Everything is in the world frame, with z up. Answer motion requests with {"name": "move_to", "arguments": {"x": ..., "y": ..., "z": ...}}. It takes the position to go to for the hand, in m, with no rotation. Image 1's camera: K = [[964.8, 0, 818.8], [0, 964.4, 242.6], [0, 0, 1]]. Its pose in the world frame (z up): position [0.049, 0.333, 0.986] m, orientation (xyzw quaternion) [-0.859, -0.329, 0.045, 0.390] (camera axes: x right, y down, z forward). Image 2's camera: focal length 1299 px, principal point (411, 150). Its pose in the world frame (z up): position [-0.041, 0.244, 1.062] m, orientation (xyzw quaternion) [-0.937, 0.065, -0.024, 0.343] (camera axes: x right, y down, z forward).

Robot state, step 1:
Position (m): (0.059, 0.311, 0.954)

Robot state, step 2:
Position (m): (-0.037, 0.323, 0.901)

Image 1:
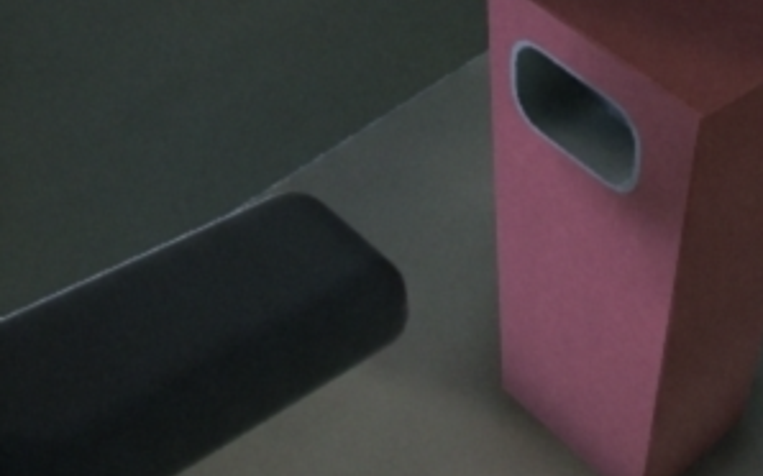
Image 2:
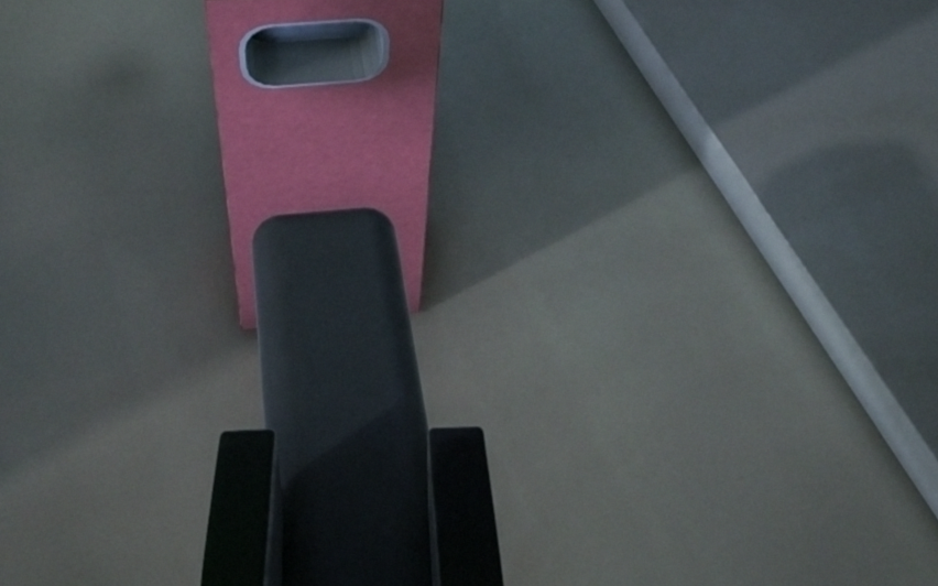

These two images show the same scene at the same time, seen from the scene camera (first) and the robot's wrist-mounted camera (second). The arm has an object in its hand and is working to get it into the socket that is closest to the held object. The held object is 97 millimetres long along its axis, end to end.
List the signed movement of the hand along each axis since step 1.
(-0.096, 0.012, -0.053)

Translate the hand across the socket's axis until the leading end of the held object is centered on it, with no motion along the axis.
{"name": "move_to", "arguments": {"x": -0.035, "y": 0.323, "z": 0.908}}

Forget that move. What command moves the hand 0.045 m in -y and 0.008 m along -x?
{"name": "move_to", "arguments": {"x": -0.045, "y": 0.278, "z": 0.901}}
